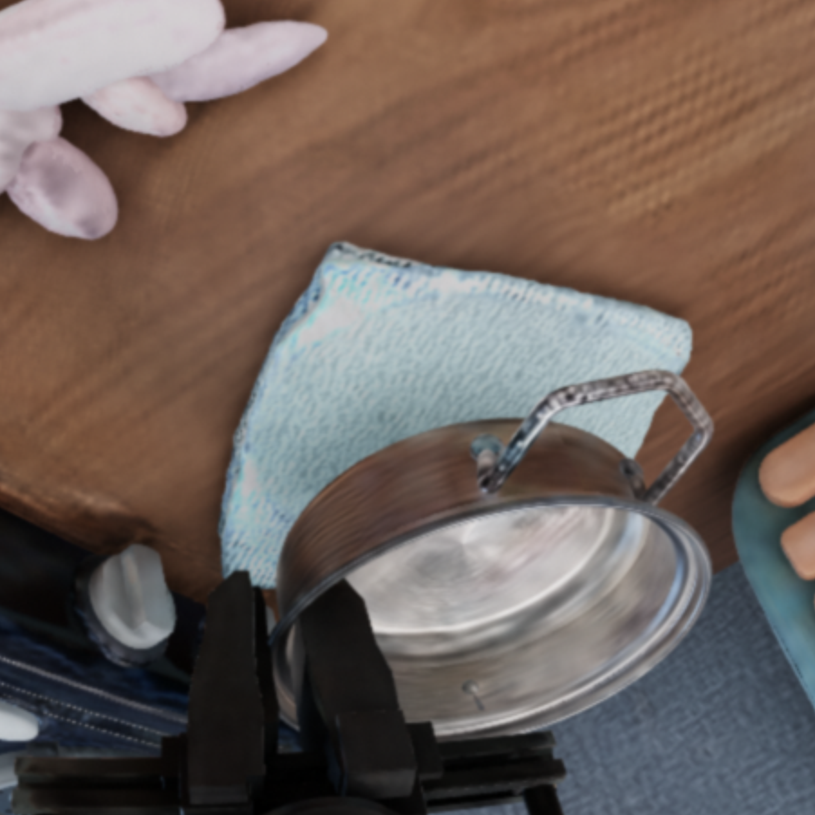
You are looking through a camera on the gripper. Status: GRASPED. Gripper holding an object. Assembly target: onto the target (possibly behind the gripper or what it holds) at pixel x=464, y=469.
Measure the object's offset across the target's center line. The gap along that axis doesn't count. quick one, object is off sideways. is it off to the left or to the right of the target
to the left
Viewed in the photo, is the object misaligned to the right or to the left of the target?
Left
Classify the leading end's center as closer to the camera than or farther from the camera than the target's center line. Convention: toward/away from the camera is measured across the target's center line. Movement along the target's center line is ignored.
Closer
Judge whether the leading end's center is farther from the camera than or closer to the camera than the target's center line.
Closer
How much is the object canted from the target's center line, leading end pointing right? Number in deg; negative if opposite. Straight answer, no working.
+3
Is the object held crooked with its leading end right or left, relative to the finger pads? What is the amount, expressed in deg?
Left, 1°
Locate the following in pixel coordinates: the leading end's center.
(461, 541)
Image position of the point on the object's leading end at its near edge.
(415, 429)
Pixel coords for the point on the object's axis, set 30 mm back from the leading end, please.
(493, 648)
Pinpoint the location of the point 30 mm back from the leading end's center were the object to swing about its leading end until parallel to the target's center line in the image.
(501, 647)
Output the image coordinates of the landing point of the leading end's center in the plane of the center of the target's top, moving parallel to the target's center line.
(425, 443)
